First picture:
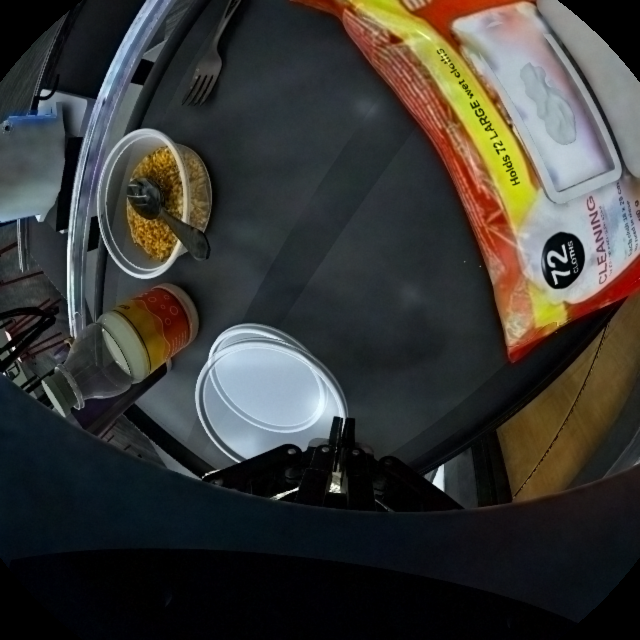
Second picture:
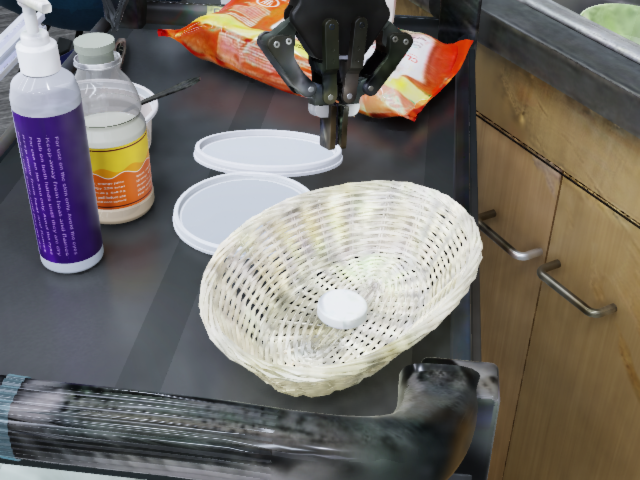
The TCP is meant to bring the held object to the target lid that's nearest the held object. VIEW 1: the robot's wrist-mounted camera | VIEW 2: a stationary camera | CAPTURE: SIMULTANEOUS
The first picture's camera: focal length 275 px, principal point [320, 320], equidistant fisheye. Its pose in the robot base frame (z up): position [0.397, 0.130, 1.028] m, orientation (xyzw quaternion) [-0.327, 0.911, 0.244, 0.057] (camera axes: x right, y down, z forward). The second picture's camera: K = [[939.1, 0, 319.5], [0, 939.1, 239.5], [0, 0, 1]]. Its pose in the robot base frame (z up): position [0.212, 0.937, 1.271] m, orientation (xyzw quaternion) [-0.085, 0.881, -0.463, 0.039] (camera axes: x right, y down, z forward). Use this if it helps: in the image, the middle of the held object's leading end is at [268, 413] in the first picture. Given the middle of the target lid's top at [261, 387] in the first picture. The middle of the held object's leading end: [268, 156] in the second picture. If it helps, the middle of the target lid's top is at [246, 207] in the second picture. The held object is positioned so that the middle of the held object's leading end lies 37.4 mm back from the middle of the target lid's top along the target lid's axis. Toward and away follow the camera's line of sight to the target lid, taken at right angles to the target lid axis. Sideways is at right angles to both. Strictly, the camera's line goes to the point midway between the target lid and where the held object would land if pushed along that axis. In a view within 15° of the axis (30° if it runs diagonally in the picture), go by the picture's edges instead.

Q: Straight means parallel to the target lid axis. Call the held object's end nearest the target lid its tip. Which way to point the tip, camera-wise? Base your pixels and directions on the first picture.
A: Toward the camera.
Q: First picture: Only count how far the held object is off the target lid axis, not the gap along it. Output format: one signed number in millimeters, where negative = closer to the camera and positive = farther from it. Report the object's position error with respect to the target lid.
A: -20
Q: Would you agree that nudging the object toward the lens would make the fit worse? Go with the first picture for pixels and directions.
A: Yes
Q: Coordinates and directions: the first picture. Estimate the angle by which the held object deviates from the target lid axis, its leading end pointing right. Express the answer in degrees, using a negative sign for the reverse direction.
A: 0
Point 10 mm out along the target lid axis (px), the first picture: [256, 394]
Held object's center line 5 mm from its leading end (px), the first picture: [266, 416]
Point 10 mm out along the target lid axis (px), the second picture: [246, 197]
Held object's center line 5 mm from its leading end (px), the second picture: [268, 150]
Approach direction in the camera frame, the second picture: [-0.01, 0.82, 0.57]
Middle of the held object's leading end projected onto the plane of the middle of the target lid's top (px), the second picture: [269, 195]
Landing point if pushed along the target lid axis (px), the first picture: [285, 384]
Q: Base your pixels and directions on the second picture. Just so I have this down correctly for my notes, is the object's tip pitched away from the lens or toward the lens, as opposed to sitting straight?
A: Toward
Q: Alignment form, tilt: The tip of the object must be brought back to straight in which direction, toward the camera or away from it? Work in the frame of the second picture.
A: The tip must be brought back 14° away from the camera.
